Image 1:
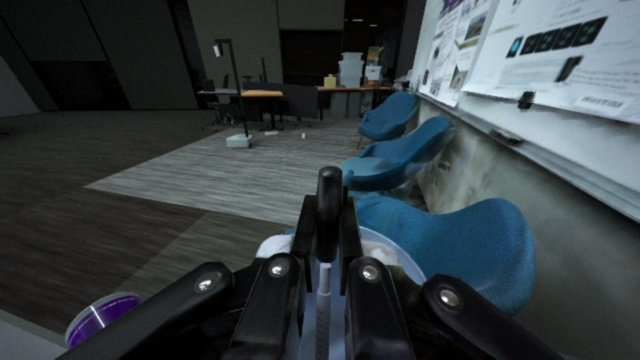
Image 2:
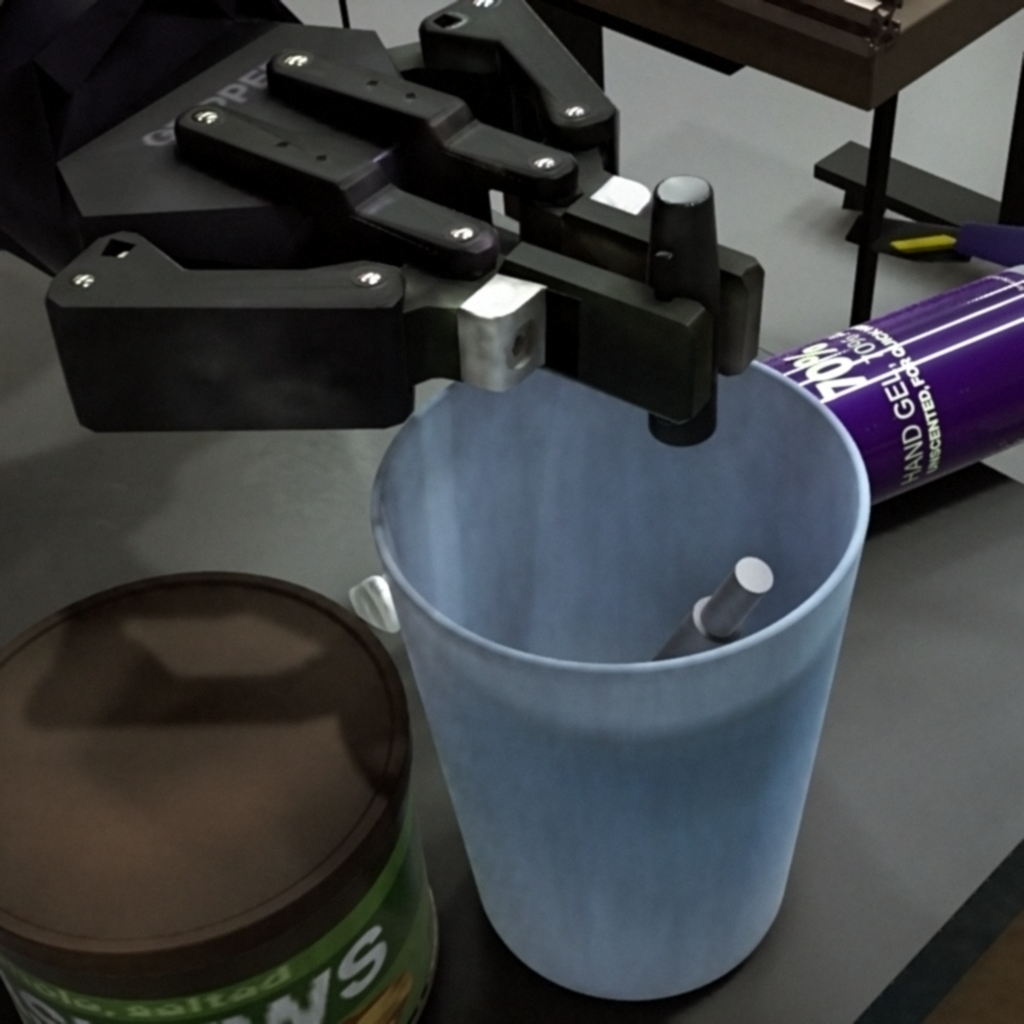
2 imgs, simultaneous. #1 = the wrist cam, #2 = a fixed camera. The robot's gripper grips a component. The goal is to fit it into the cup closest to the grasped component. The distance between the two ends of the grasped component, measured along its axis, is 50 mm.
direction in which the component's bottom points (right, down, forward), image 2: [0.07, 0.72, 0.69]
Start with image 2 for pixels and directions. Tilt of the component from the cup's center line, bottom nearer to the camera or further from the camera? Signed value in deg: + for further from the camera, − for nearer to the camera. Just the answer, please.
1
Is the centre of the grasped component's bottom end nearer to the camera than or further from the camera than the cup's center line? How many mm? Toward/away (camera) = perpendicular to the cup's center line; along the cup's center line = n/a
further, 3.2 mm
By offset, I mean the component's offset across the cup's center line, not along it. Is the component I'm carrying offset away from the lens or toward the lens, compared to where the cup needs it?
It's offset away from the lens.
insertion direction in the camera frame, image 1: [0.00, 0.87, 0.50]
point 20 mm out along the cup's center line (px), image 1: (345, 256)
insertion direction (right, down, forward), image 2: [0.07, 0.73, 0.68]
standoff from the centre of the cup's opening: 11.2 mm
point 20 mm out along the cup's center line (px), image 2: (614, 400)
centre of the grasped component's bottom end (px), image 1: (326, 253)
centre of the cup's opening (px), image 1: (342, 282)
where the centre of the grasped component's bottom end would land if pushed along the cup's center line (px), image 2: (682, 472)
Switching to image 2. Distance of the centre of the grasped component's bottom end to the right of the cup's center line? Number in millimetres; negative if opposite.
11.9
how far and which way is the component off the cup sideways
11.9 mm right
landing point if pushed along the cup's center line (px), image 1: (326, 267)
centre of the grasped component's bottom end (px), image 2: (682, 425)
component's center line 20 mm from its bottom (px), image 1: (327, 225)
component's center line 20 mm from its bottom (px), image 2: (683, 337)
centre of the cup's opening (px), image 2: (617, 485)
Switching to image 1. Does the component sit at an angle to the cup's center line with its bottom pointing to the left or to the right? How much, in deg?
left, 1°
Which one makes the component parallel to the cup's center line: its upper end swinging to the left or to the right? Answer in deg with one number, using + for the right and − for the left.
-1
